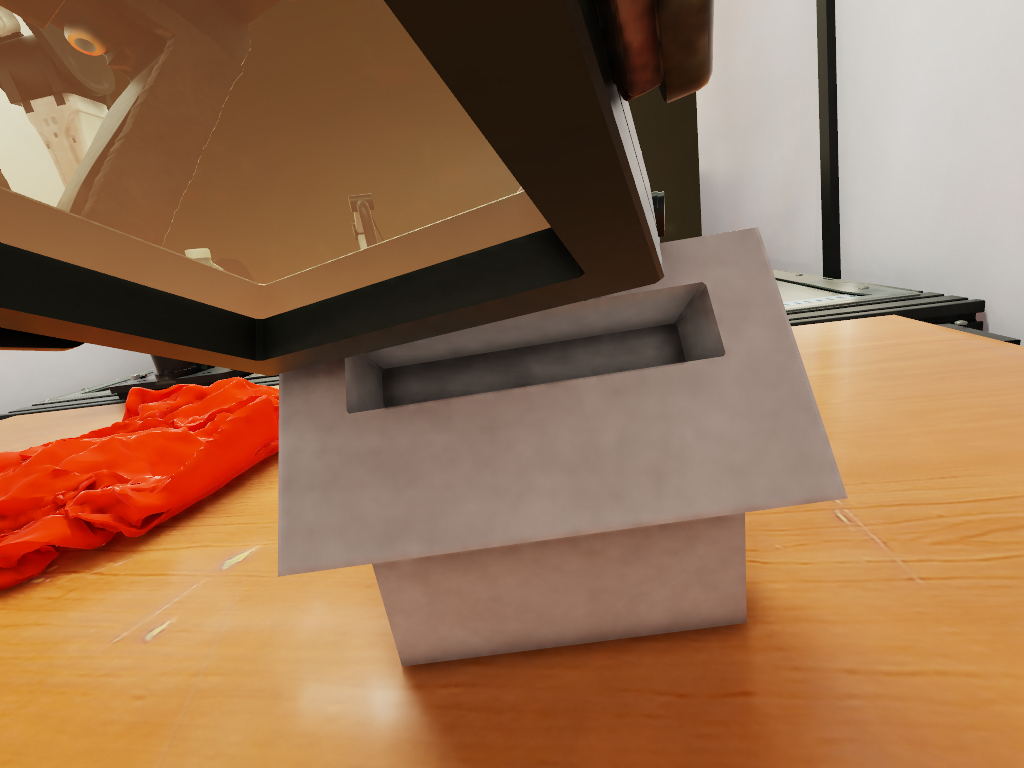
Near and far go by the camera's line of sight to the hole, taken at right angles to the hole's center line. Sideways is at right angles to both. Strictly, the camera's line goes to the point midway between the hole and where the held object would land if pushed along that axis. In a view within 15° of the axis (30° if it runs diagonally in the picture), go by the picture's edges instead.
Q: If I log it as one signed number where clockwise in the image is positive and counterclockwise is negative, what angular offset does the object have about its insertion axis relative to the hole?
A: 4°

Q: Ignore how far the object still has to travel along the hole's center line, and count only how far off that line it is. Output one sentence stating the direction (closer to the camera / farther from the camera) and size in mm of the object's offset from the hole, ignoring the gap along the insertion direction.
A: The object is 7 mm farther from the camera.

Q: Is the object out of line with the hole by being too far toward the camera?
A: No

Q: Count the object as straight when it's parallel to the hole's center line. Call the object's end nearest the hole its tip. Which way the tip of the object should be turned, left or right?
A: It should be turned to the left.

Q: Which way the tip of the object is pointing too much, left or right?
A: It points too much to the right.

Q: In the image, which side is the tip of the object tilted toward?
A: Right

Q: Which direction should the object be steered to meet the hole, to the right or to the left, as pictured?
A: It should be steered to the right.

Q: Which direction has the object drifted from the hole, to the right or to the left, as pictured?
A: It has drifted to the left.

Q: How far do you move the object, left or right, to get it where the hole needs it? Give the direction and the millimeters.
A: 13 mm right
